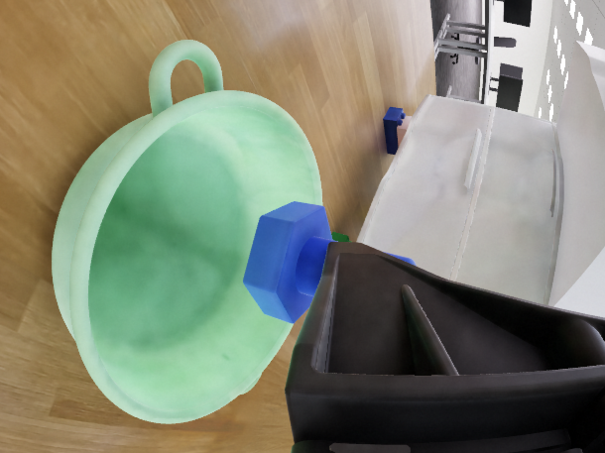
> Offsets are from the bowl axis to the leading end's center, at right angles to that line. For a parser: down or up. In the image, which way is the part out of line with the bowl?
up
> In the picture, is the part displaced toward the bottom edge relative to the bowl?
No
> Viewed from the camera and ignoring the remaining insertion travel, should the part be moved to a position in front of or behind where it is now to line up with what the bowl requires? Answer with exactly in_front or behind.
behind
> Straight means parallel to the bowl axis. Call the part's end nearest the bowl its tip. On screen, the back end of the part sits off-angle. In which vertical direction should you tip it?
Down
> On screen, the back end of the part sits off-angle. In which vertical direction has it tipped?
Up
